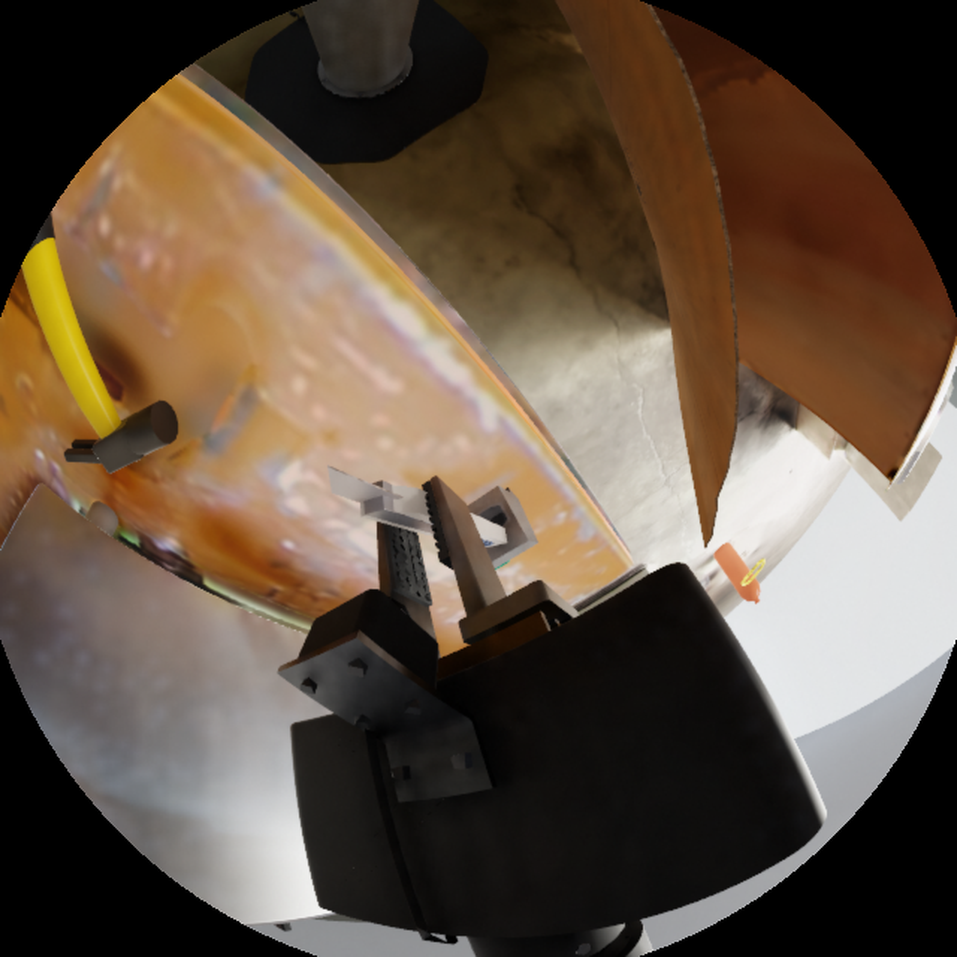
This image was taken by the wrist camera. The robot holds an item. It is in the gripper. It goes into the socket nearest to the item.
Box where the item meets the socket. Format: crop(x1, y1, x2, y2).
crop(420, 480, 570, 630)
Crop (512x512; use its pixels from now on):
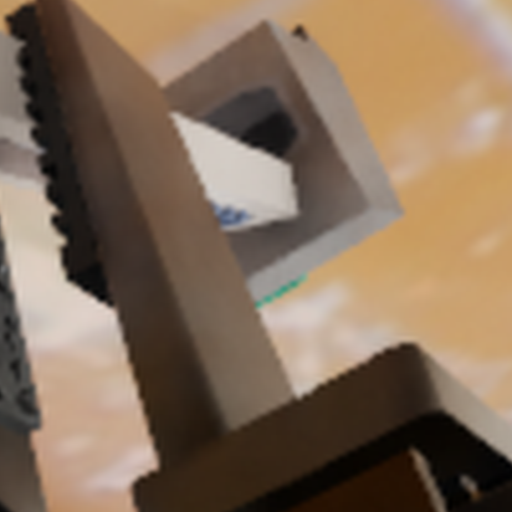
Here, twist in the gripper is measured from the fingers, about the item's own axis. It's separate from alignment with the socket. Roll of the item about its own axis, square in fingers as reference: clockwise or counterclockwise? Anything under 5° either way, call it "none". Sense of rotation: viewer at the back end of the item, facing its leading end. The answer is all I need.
Clockwise
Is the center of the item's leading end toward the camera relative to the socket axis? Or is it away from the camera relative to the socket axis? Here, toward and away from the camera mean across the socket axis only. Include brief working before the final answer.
Leading end at (248, 200), socket at (241, 137)
Gap along the axis ≈ 1.1 mm
Pushed straight in, it lands at (250, 200)
Its miss has a component of 23.8 px toward the camera
Scale that way ≈ 4.72 px/mm
Offset = 23.8 / 4.72 = 5.0 mm
Answer: Toward
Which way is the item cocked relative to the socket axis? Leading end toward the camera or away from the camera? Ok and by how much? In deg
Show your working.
Leading end at (248, 200)
50 mm back along its center line: (142, 165)
If it were straight, that would be at (133, 178)
The difference has a component of 6.2 px toward the camera
At about 5.7 px/mm, that's 6.2 / 5.7 = 1.1 mm
Its back end leans asin(1.1 / 50) = 1° that way, so its leading end points away from the camera
Answer: Away, 1°
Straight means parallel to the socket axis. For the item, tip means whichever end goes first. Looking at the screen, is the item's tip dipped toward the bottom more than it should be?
Yes
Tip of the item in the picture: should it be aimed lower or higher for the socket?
higher
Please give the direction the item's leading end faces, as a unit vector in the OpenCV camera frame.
[0.37, 0.27, 0.89]
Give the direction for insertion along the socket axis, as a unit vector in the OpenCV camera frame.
[0.40, 0.23, 0.89]
